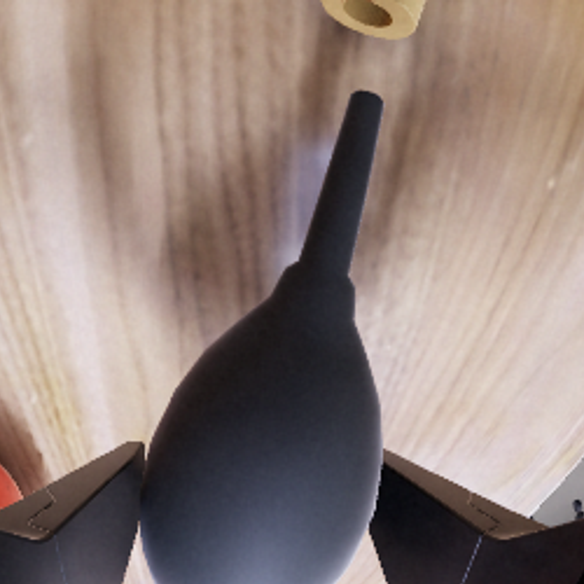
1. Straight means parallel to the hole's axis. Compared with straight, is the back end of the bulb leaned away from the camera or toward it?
Away from the camera
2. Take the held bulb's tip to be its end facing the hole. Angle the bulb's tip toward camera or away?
away
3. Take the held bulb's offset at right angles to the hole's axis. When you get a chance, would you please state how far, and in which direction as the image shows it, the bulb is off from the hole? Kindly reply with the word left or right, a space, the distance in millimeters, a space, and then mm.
right 5.5 mm
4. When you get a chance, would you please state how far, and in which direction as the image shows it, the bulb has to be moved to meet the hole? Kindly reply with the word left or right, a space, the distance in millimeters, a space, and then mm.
left 5.5 mm
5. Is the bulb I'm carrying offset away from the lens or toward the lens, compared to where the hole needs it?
It's offset away from the lens.
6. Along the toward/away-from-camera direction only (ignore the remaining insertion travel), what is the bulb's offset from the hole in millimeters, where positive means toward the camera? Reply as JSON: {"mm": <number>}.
{"mm": -3.4}
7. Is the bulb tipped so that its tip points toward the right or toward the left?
Its tip points toward the left.
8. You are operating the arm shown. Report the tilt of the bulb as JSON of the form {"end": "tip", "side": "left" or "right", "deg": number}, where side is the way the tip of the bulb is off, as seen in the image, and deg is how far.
{"end": "tip", "side": "left", "deg": 6.2}
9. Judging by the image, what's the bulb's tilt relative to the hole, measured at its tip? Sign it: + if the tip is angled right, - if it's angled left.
-6.2°
